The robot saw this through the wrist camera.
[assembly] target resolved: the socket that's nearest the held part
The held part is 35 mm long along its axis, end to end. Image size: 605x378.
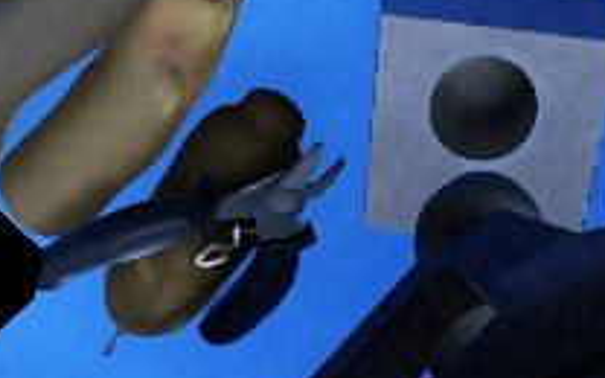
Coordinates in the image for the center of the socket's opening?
(482, 109)
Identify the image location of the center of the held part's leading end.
(483, 213)
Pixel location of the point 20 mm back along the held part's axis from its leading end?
(477, 279)
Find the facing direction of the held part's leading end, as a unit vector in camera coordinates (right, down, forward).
[0.12, -0.50, 0.86]
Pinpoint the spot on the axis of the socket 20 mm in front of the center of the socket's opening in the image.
(479, 149)
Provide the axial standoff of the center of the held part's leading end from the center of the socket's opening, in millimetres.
47
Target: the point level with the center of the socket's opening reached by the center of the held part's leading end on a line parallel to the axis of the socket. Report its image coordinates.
(489, 106)
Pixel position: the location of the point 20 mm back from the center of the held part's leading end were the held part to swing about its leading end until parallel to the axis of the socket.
(479, 281)
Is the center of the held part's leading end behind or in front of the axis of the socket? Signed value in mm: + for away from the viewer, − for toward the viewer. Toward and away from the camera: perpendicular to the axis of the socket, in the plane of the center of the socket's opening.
-1
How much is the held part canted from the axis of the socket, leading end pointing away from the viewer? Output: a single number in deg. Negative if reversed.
1
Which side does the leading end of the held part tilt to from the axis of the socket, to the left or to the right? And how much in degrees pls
1 deg right
